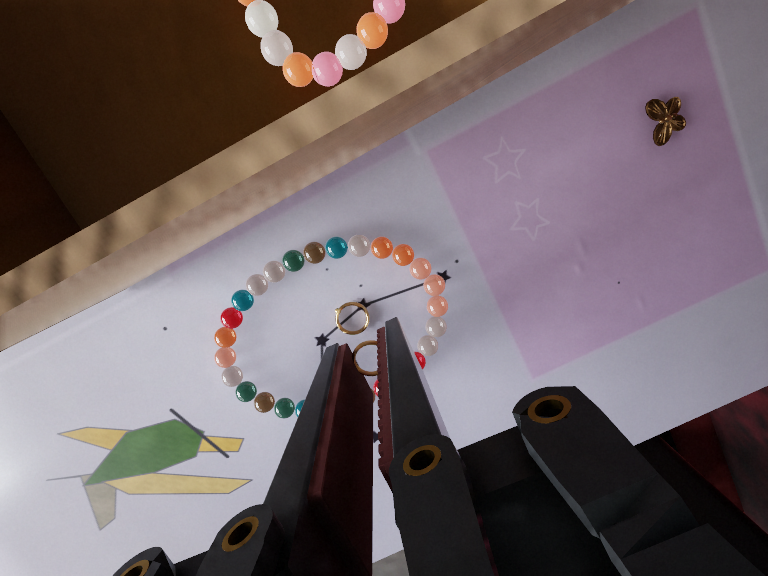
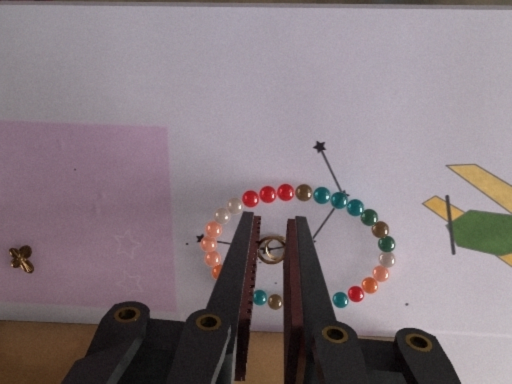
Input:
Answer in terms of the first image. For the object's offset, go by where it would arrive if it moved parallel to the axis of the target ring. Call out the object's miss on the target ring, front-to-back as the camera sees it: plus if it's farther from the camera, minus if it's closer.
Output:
+6.4 mm

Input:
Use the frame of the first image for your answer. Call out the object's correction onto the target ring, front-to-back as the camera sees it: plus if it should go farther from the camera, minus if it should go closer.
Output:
-6.4 mm

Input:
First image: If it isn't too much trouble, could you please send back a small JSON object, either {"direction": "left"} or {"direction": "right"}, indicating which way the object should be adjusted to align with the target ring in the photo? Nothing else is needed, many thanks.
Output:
{"direction": "left"}
